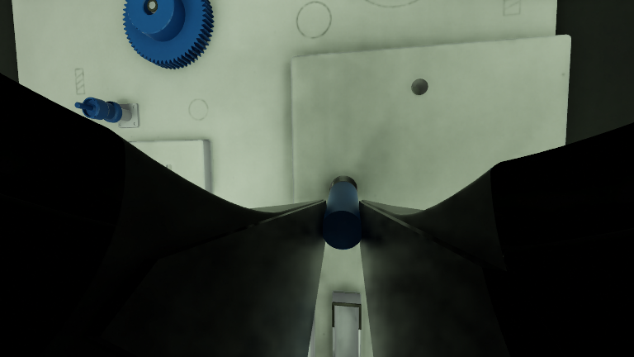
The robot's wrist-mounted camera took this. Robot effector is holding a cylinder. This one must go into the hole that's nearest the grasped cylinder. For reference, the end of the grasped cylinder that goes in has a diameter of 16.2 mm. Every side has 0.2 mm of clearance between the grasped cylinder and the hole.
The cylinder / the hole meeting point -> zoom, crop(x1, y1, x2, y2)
crop(290, 150, 390, 250)
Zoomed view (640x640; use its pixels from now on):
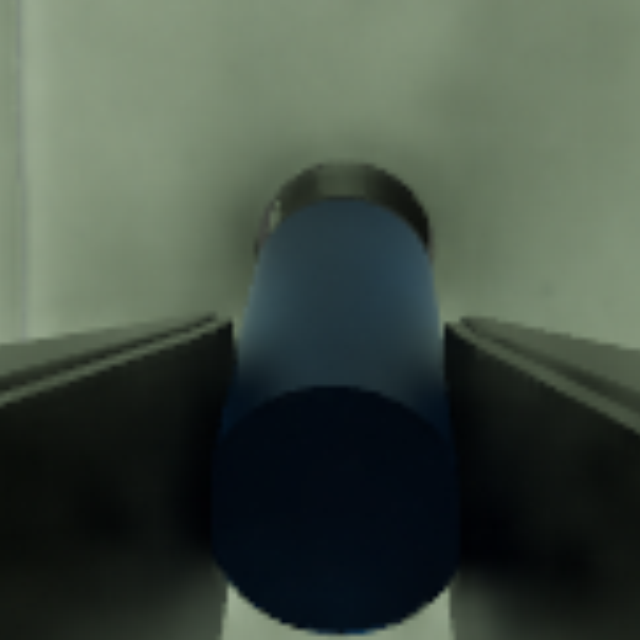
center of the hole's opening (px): (344, 249)
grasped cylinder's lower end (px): (343, 279)
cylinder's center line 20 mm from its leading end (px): (339, 350)
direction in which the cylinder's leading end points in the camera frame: [0.13, -0.22, 0.97]
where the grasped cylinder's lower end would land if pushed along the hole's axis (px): (345, 271)
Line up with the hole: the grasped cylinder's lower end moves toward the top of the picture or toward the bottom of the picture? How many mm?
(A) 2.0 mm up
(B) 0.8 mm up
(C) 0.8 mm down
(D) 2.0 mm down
A
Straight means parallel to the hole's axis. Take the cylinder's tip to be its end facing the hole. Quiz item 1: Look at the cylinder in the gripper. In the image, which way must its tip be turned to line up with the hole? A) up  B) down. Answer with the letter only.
B
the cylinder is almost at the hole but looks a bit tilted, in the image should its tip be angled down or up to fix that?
its tip should be angled down.
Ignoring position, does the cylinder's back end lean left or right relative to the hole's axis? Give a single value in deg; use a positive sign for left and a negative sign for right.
-0.9
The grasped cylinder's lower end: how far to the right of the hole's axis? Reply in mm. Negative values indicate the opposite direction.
+0.1
